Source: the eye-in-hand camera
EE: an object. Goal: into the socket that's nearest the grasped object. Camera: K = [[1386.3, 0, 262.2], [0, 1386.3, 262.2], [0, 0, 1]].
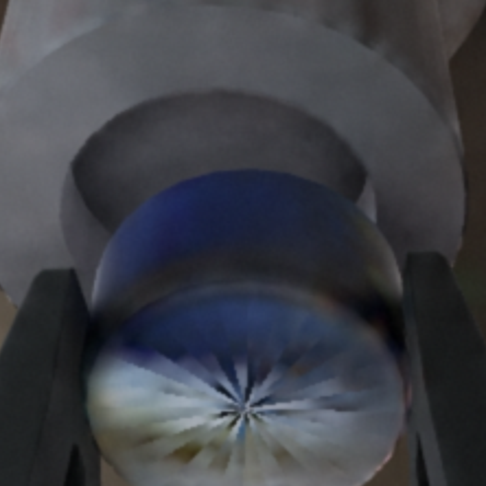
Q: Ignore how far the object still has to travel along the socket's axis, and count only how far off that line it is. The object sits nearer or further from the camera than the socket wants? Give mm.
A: Further, 5.1 mm.

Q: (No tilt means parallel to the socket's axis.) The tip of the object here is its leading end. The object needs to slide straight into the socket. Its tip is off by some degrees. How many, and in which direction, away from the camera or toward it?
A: 7.8 degrees, away from the camera.

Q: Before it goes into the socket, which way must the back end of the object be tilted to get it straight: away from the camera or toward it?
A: The back end must be tilted 7.8° away from the camera.

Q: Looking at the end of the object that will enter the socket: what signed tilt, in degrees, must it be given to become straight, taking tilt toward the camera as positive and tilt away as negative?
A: 7.8°

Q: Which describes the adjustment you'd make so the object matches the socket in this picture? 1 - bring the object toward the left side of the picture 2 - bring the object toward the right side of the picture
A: 1

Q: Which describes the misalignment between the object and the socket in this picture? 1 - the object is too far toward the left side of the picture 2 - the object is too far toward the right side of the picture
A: 2

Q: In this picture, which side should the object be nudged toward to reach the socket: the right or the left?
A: It should be nudged toward the left.
